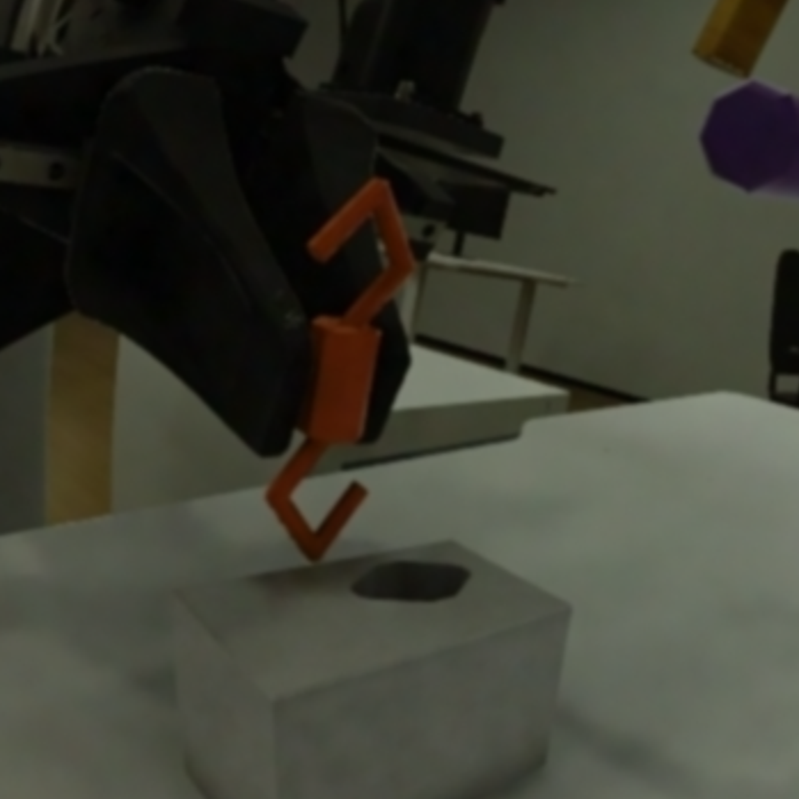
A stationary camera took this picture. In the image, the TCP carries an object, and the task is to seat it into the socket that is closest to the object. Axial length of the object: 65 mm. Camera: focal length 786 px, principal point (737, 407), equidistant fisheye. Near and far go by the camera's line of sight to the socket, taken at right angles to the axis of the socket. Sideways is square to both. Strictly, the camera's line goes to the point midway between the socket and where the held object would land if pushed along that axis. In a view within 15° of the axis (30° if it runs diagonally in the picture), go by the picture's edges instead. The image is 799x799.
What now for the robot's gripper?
Swing the object's tail end 3 degrees away from the camera, pivoting on its lower end. Move the object 19 mm right. Then slide it straight in.

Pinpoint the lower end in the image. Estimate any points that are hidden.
(312, 560)

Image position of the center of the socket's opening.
(413, 580)

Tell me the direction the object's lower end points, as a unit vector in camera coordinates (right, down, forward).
[-0.28, 0.95, 0.16]

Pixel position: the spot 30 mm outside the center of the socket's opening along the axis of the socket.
(434, 419)

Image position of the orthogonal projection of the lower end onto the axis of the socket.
(414, 568)

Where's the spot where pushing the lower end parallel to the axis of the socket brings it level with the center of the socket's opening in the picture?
(311, 572)

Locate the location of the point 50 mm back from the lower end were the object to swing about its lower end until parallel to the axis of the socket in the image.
(349, 270)

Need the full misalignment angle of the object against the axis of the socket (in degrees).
3 degrees
